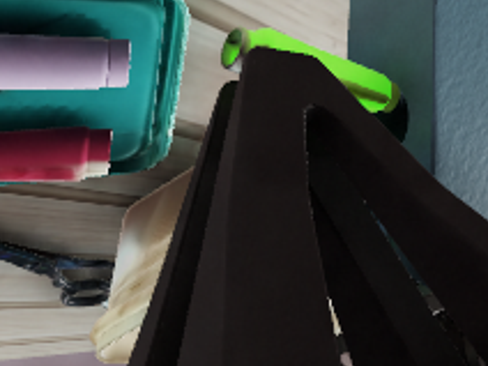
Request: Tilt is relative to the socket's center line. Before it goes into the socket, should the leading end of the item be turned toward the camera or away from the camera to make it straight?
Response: toward

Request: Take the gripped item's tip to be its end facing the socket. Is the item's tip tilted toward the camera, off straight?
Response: No.

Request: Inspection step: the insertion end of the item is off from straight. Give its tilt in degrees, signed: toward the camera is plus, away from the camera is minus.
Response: -8°

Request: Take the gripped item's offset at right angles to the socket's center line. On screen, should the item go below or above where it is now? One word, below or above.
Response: below

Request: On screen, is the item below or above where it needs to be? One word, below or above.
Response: above

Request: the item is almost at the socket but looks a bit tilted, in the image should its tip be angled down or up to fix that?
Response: its tip should be angled up.

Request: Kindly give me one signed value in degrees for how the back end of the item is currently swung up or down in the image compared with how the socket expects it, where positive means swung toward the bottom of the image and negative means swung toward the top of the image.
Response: -10°

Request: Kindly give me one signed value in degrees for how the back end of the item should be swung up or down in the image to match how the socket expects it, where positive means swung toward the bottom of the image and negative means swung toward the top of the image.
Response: +10°
